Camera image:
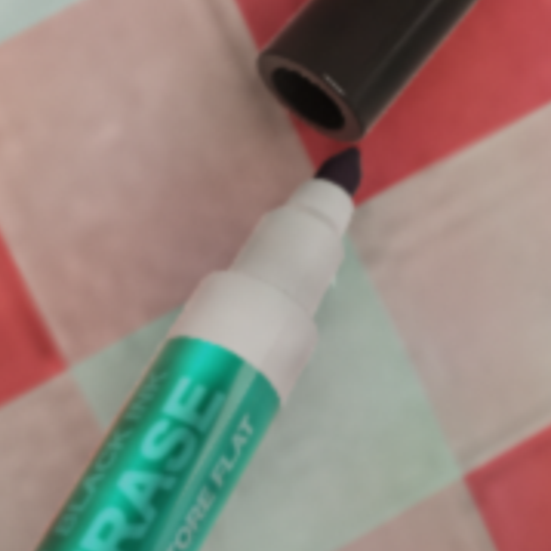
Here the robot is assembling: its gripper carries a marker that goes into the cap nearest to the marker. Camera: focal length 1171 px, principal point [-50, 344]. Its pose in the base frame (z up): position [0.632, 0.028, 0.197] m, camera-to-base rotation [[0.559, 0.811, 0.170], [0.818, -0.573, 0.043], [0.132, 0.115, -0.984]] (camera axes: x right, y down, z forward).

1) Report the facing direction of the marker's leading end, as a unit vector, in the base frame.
[-0.26, 0.90, -0.36]

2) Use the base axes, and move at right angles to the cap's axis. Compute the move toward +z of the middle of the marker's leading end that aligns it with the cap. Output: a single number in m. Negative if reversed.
-0.0017

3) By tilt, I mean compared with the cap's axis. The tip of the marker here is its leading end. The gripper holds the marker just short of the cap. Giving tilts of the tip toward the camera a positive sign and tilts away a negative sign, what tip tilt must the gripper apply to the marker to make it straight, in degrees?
+20°

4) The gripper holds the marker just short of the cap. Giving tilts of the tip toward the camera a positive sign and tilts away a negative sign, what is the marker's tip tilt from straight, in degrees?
-20°

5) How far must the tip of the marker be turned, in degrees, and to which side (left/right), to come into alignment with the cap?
8 degrees, right

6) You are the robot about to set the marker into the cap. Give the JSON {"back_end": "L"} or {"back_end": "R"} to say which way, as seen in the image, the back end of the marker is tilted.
{"back_end": "R"}

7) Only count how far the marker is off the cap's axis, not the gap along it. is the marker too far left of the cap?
no
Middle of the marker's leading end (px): [355, 149]
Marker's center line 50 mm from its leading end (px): [159, 478]
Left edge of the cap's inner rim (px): [272, 70]
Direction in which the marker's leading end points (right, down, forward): [0.54, -0.76, 0.35]
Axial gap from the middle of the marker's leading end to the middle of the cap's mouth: 0.0009 m
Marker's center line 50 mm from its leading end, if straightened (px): [85, 456]
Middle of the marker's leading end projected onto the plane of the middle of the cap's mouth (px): [360, 144]
